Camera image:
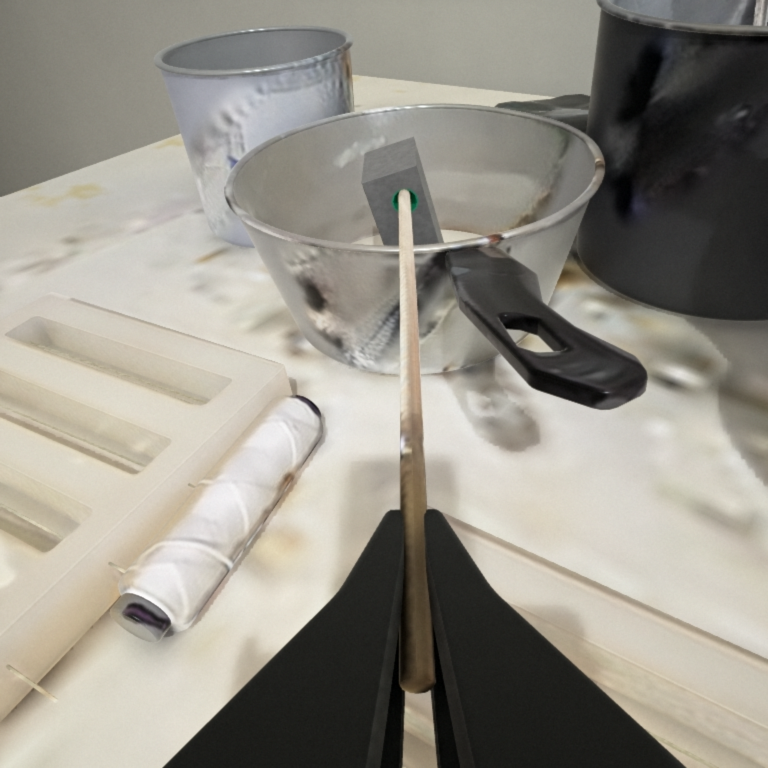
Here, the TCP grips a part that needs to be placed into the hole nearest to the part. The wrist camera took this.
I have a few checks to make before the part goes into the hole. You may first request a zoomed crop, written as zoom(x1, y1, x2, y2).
zoom(330, 130, 430, 230)
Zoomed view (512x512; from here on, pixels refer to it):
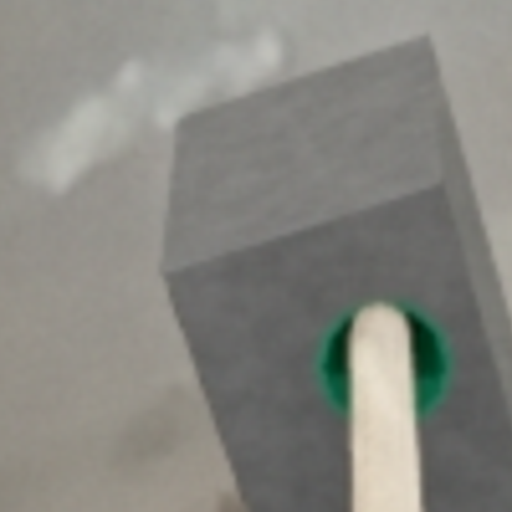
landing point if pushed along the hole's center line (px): (379, 323)
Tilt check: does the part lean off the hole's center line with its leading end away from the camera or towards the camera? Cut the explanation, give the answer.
away
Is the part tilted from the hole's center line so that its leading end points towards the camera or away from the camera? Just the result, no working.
away
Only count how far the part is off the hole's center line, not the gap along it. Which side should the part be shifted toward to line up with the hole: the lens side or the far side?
the far side
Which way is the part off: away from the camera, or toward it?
toward
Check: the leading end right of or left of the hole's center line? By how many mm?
left, 0.3 mm
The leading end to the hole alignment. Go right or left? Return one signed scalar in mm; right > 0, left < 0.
0.3
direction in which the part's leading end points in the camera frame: [0.02, -0.57, 0.82]
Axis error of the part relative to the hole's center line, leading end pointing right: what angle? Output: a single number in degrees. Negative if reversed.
0
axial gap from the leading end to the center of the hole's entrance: 1.6 mm
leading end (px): (379, 330)
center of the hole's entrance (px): (384, 366)
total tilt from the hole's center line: 5°
